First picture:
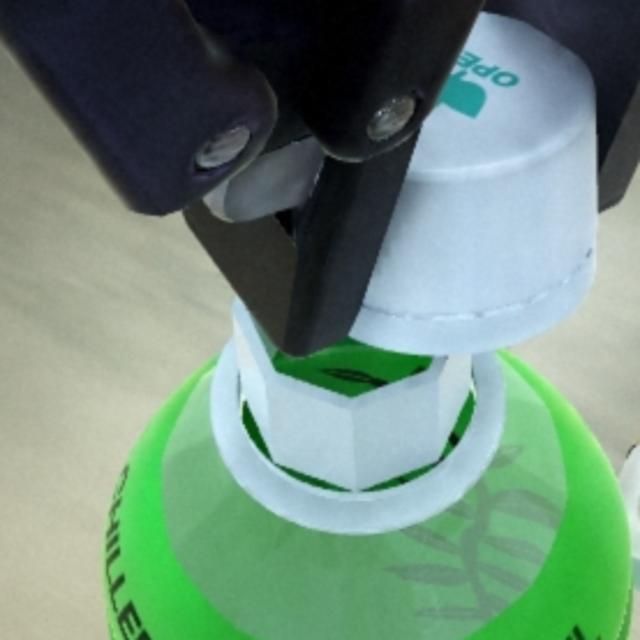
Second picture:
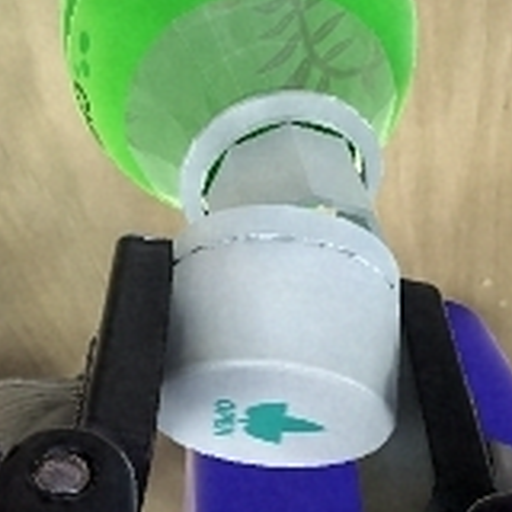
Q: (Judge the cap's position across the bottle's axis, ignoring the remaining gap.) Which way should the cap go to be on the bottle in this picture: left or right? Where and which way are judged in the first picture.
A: left
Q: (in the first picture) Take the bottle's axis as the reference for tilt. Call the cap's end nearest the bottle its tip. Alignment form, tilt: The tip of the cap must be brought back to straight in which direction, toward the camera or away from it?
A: The tip must be brought back 21° away from the camera.
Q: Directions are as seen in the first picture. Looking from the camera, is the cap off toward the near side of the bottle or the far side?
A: Near side
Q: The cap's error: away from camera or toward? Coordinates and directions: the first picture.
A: Toward the camera.
